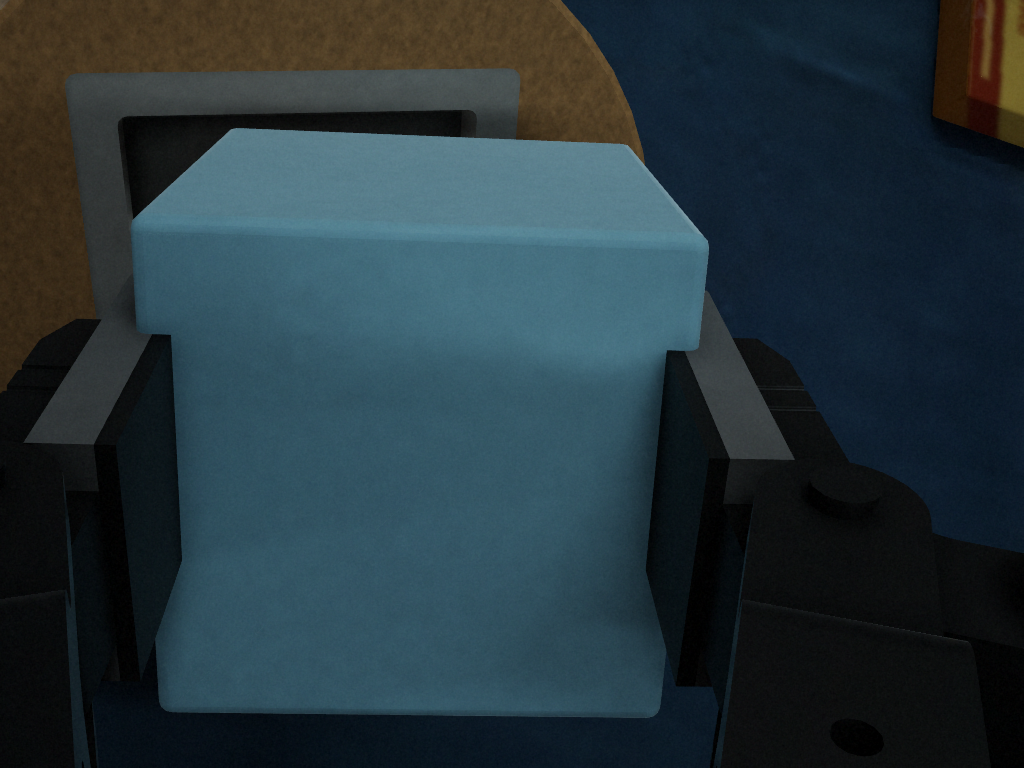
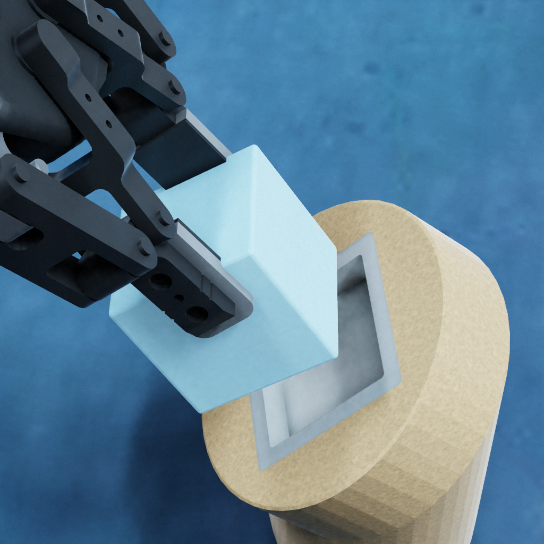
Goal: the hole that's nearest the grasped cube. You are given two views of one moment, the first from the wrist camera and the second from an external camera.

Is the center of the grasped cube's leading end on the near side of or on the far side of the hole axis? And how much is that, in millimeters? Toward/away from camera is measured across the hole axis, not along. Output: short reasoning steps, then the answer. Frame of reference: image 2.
Image 2: leading end at (269, 330), hole at (316, 350)
Image 1: leading end at (426, 327), hole at (306, 270)
Let g be the gap along the axis, d the offset away from image 2's camera, and s the offset downward in image 2
s ≈ 1.4 mm
In image 2 it looks 15.8 mm out along the axis: 0.77 g + 0.64 d = 15.8
In image 1 it looks 13.7 mm across the axis (right is positive): -0.85 d + 0.52 s = 13.7
Solving: g = 33.2 mm, d = -15.3 mm
Final answer: near side, 15.3 mm
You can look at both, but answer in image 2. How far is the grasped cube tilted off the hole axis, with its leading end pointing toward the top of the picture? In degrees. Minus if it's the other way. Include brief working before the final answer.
Leading end at (269, 330)
10 mm back along its center line: (253, 310)
If it were straight, that would be at (247, 318)
The difference has a component of 9.6 px toward the top of the picture
At about 3.22 px/mm, that's 9.6 / 3.22 = 3.0 mm
Its back end leans asin(3.0 / 10) = 17° that way, so its leading end points toward the bottom of the picture
Final answer: -17
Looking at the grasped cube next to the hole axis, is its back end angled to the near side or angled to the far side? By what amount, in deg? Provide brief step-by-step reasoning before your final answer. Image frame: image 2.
Leading end at (269, 330)
10 mm back along its center line: (253, 310)
If it were straight, that would be at (247, 318)
The difference has a component of 0.0 px to the near side
At about 1.95 px/mm, that's 0.0 / 1.95 = 0.0 mm
Its back end leans asin(0.0 / 10) = 0° that way
Final answer: 0°
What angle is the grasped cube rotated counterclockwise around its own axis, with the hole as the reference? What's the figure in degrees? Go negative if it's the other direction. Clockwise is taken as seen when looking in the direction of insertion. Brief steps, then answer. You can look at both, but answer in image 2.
Across its leading end, its midline runs from (203, 359) to (338, 301)
Matched to the hole, that would run from (203, 359) to (338, 300)
So it's rolled about 1° clockwise
Final answer: -1
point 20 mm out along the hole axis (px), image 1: (320, 338)
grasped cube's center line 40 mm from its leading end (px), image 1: (420, 449)
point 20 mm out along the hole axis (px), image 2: (274, 328)
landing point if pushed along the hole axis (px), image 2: (340, 368)
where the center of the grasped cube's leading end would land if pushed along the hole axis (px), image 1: (389, 215)
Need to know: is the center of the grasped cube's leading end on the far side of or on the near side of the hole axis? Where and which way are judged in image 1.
near side
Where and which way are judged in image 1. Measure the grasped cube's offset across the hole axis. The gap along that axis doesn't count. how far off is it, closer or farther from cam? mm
closer, 5.8 mm
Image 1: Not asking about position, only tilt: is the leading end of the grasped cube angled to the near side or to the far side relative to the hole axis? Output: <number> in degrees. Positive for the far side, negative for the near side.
16
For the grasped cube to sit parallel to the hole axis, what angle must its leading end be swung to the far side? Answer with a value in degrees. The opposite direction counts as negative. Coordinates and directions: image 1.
-16
